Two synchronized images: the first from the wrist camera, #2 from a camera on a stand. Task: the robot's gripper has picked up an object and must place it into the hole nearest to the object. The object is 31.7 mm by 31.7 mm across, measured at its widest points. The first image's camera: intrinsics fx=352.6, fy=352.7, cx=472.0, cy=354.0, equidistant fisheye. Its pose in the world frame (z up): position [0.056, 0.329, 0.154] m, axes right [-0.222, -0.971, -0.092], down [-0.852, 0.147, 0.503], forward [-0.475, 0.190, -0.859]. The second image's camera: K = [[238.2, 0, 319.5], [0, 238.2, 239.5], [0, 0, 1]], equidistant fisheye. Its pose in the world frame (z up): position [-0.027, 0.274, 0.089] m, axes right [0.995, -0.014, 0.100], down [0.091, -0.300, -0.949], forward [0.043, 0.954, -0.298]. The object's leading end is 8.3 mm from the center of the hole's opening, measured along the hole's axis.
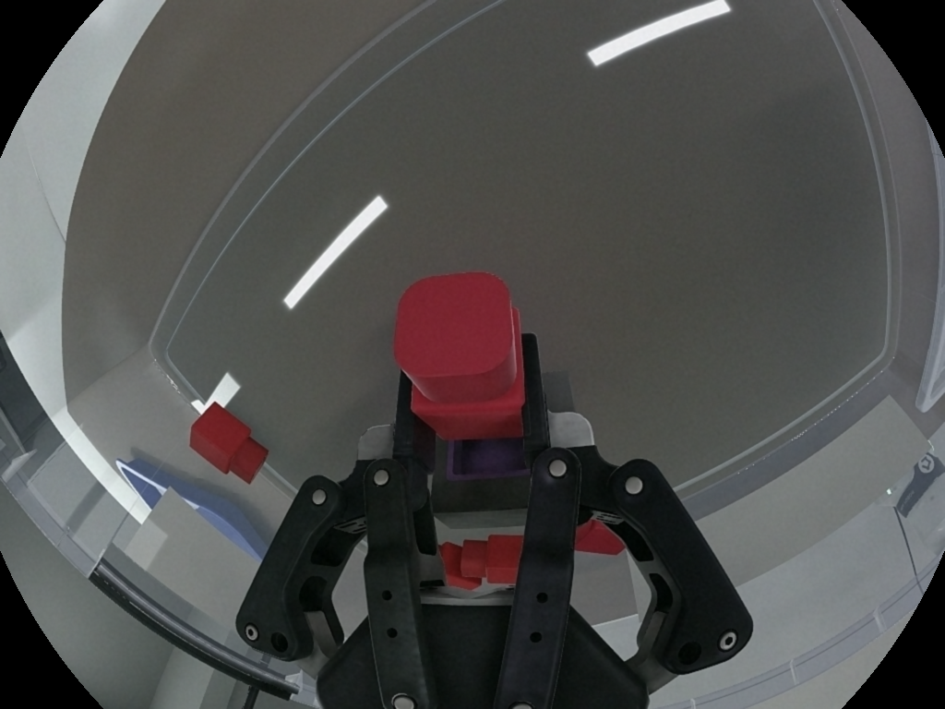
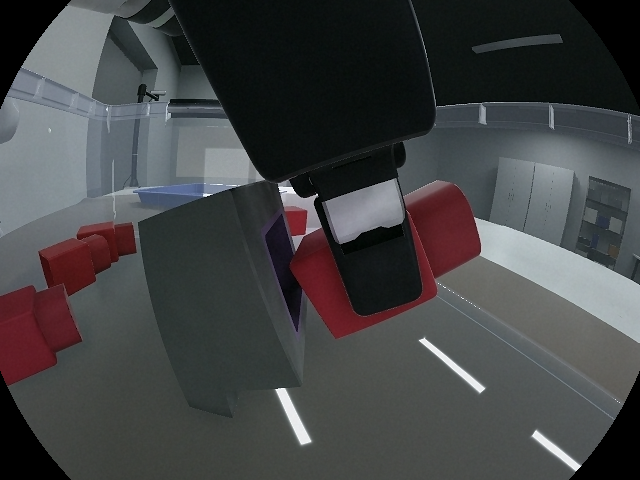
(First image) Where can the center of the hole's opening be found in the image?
[496, 431]
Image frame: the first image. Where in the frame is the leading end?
[483, 398]
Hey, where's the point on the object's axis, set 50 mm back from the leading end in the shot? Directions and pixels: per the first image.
[457, 335]
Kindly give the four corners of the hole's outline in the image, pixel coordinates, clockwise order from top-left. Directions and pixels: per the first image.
[456, 400], [536, 390], [543, 467], [452, 475]
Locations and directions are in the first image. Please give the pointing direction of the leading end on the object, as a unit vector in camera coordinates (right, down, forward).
[0.16, 0.43, 0.89]
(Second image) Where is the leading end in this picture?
[318, 284]
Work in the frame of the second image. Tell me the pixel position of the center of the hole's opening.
[288, 267]
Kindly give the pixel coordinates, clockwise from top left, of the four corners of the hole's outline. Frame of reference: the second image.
[282, 212], [302, 285], [297, 334], [264, 236]
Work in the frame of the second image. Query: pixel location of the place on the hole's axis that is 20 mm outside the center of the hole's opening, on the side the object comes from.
[344, 255]
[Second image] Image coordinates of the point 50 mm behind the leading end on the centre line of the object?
[440, 225]
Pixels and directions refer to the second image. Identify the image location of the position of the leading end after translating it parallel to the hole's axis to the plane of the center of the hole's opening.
[296, 288]
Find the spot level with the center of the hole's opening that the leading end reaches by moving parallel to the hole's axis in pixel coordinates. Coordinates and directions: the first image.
[487, 409]
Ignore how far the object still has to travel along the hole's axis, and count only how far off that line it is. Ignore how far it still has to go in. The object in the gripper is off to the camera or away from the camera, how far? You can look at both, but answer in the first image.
Away from the camera, 11 mm.
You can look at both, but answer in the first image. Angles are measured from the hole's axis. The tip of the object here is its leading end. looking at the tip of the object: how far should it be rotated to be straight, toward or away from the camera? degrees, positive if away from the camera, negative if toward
-16.3°
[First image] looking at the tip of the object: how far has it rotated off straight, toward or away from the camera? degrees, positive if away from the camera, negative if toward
+16.3°
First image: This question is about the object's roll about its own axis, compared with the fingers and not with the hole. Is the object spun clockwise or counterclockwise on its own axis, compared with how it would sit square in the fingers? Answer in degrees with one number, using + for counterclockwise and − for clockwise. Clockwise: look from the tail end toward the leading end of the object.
-1.6
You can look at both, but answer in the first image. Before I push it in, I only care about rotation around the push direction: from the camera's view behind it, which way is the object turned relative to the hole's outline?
Clockwise
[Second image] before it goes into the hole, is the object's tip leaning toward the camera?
no
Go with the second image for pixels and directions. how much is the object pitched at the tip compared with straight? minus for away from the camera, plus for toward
-11.0°
